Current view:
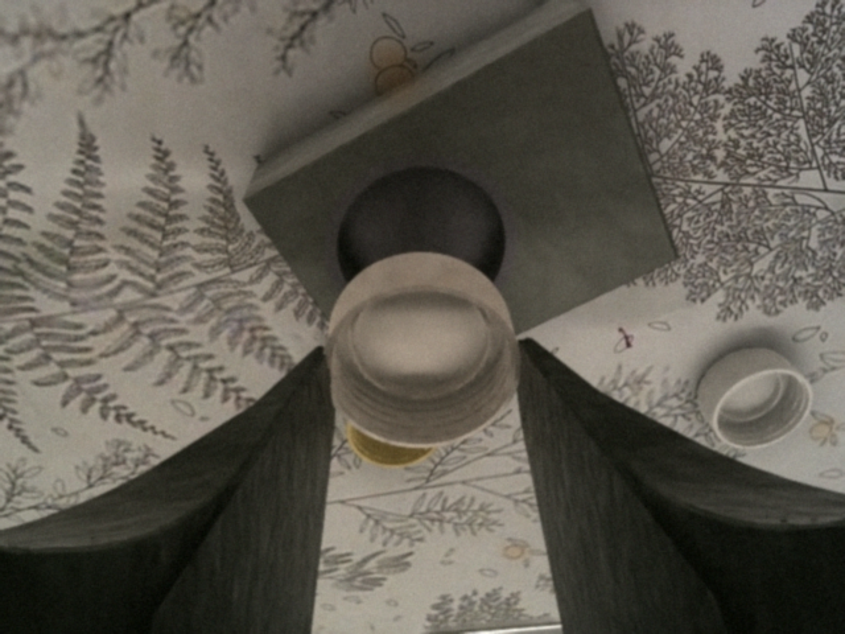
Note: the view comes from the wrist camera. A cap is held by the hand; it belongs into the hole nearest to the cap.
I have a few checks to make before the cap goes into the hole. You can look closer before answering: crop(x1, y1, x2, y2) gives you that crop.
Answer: crop(190, 120, 620, 550)
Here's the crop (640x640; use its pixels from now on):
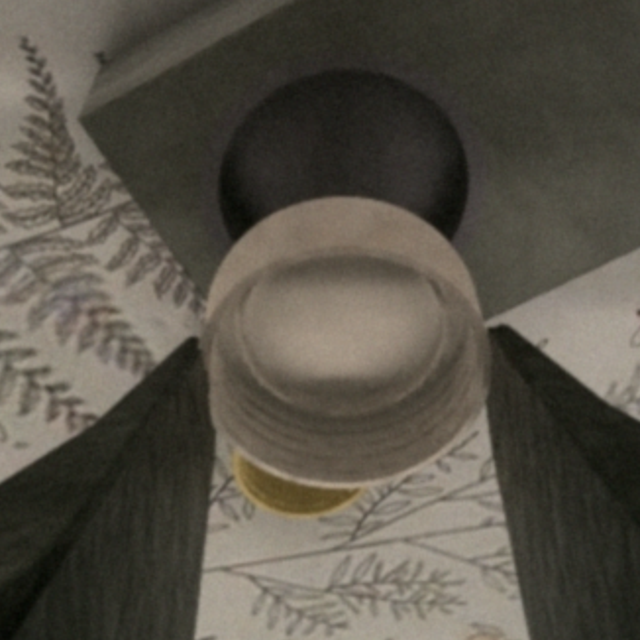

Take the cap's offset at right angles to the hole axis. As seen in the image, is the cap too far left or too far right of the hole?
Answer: Too far left

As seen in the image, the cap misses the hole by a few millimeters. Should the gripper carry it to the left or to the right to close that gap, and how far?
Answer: To the right, 3.5 mm

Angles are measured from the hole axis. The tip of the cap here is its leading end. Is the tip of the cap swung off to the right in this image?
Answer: Yes.

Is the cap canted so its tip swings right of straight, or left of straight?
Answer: Right
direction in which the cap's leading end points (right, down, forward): [-0.02, -0.52, 0.86]

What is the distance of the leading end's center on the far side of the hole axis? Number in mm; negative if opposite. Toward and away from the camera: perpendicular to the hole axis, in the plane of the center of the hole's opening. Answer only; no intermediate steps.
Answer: 9.7
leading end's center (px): (342, 312)
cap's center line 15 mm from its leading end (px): (344, 370)
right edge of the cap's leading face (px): (472, 294)
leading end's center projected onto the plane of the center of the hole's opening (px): (332, 247)
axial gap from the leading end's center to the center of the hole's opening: 21.0 mm
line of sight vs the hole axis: 24.8°
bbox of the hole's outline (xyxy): [218, 69, 468, 300]
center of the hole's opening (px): (344, 192)
